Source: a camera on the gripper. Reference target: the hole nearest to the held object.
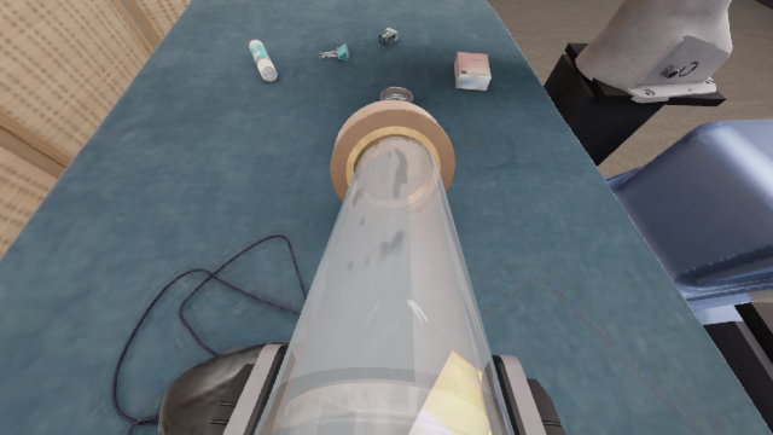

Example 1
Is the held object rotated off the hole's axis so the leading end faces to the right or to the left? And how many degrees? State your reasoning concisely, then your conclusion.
Leading end at (397, 176)
50 mm back along its center line: (395, 210)
If it were straight, that would be at (405, 211)
The difference has a component of 9.4 px to the left
At about 1.53 px/mm, that's 9.4 / 1.53 = 6.1 mm
Its rear end leans asin(6.1 / 50) = 7° that way, so its leading end points to the right
Answer: right, 7°
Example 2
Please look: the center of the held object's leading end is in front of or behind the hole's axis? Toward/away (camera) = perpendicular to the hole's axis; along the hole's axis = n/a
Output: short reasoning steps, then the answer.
Leading end at (397, 176), hole at (393, 174)
Gap along the axis ≈ 13.3 mm
Pushed straight in, it lands at (395, 169)
Its miss has a component of 4.0 px toward the viewer
Scale that way ≈ 1.06 px/mm
Offset = 4.0 / 1.06 = 3.8 mm
Answer: in front
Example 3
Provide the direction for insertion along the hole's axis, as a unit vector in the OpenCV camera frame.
[-0.07, -0.58, 0.81]
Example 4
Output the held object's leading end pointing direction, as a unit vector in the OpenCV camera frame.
[0.05, -0.57, 0.82]
